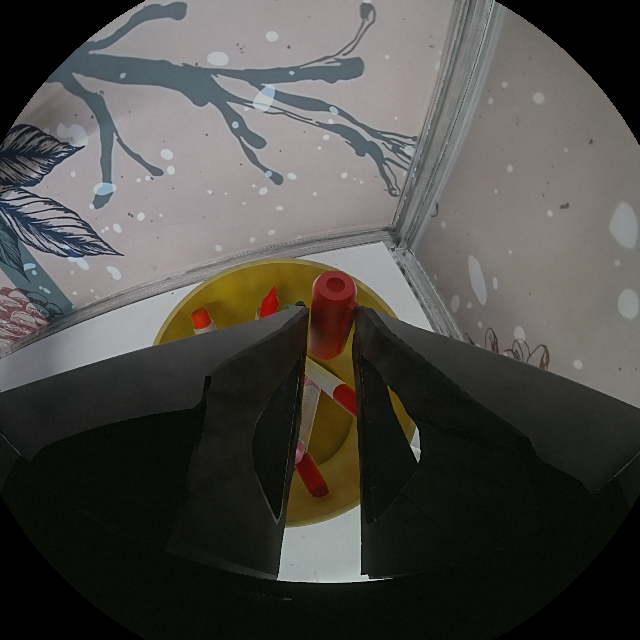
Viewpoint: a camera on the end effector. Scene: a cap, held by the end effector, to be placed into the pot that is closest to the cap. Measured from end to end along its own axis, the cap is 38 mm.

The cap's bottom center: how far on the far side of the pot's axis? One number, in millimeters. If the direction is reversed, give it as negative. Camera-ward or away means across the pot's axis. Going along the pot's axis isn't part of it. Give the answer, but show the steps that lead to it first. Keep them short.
Bottom at (325, 344), pot at (274, 375)
Gap along the axis ≈ 2.2 mm
Pushed straight in, it lands at (325, 346)
Its miss has a component of 26.9 px away from the camera
Scale that way ≈ 2.39 px/mm
Offset = 26.9 / 2.39 = 11.3 mm
Answer: 11.3
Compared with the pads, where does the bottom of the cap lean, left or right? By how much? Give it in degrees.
3 deg left
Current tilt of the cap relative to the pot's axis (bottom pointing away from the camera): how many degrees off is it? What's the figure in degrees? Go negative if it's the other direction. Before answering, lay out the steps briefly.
If it were straight, the cap would be seen about 23° from end-on
It's seen about 25° from end-on
Its top leans 25 - 23 = 2° away from the camera, so its bottom points toward the camera
Answer: -2
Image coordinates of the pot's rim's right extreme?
(413, 366)
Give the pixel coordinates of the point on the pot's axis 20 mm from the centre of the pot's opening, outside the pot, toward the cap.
(268, 358)
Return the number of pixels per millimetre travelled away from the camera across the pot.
2.5
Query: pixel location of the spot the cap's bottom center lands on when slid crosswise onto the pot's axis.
(274, 373)
